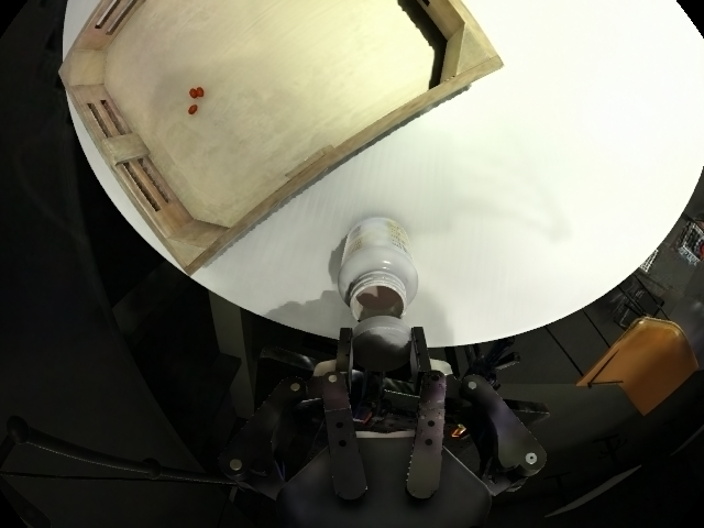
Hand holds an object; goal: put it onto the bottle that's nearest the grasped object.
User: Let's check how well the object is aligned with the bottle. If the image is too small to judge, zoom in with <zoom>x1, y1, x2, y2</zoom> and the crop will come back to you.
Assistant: <zoom>300, 250, 430, 380</zoom>
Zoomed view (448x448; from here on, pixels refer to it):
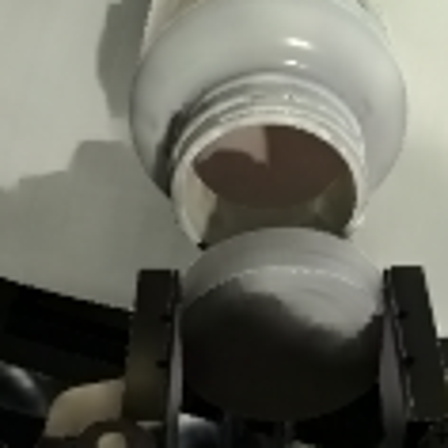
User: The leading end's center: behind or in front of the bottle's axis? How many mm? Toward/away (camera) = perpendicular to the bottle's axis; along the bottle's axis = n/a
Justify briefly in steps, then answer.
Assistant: Leading end at (281, 309), bottle at (268, 198)
Gap along the axis ≈ 5.3 mm
Pushed straight on, it lands at (281, 290)
Its miss has a component of 92.5 px away from the viewer
Scale that way ≈ 4.19 px/mm
Offset = 92.5 / 4.19 = 22.1 mm
Final answer: 22.1 mm behind
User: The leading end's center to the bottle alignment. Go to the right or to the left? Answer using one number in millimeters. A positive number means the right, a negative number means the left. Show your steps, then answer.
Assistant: Leading end at (281, 309), bottle at (268, 198)
Gap along the axis ≈ 5.3 mm
Pushed straight on, it lands at (281, 290)
Its miss has a component of 12.2 px to the right
Scale that way ≈ 5.43 px/mm
Offset = 12.2 / 5.43 = 2.2 mm
Final answer: -2.2
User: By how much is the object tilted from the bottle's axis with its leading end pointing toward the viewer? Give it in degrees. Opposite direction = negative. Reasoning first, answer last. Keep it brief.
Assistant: If it were straight, the object would be seen about 43° from end-on
It's seen about 43° from end-on
Its tail end leans 43 - 43 = 0°
Final answer: 0
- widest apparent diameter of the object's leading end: 213 px
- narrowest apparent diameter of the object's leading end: 155 px
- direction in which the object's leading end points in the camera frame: [0.06, -0.47, 0.88]
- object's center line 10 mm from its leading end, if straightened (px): (282, 346)
